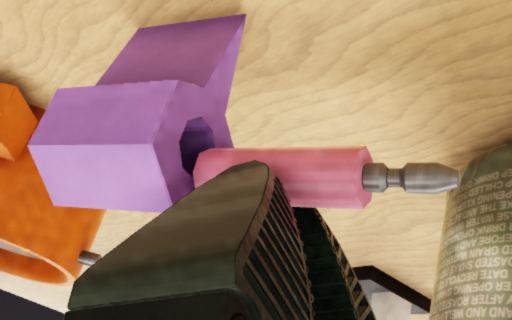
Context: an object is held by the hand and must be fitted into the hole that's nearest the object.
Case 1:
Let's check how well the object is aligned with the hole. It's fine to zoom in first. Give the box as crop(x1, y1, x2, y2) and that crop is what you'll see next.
crop(170, 20, 420, 270)
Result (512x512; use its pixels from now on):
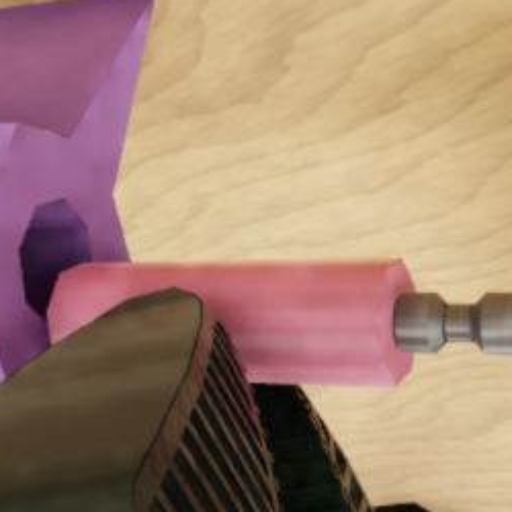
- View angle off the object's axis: 57°
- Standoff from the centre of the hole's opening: 1.7 mm
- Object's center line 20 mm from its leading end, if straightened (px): (235, 322)
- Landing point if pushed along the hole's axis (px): (64, 318)
